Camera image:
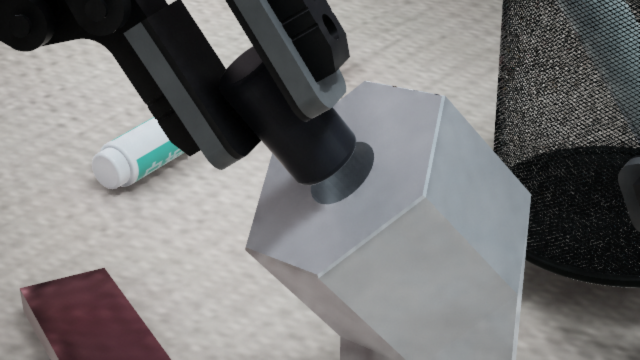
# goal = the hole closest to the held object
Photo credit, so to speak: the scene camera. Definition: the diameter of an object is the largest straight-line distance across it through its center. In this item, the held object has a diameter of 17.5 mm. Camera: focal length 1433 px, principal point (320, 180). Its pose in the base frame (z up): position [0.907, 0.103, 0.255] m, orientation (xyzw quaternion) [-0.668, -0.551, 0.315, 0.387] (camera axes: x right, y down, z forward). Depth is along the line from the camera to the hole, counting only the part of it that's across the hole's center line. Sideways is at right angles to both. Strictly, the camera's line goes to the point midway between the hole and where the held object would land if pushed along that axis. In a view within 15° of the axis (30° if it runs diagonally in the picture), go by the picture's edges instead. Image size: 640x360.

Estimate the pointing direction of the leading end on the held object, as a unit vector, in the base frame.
[0.11, 0.58, -0.80]
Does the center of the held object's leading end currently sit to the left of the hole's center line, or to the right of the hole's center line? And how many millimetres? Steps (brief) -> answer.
Leading end at (328, 161), hole at (342, 172)
Gap along the axis ≈ 4.9 mm
Pushed straight in, it lands at (340, 173)
Its miss has a component of 1.7 px left
Scale that way ≈ 4.23 px/mm
Offset = 1.7 / 4.23 = 0.4 mm
So: left, 0.4 mm
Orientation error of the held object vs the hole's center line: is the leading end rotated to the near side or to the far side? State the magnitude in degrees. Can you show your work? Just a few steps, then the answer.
If it were straight, the held object would be seen about 56° from end-on
It's seen about 66° from end-on
Its tail end leans 66 - 56 = 10° to the far side, so its leading end points to the near side
So: near side, 10 degrees
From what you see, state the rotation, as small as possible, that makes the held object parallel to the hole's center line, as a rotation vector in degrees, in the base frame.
[2, 8, 6]
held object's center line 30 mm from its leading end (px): (250, 68)
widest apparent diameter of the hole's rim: 77 px
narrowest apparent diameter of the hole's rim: 43 px
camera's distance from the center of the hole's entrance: 33.9 cm
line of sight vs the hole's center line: 56 degrees
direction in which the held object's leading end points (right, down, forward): [0.59, 0.69, 0.41]
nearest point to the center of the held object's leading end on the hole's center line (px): (330, 160)
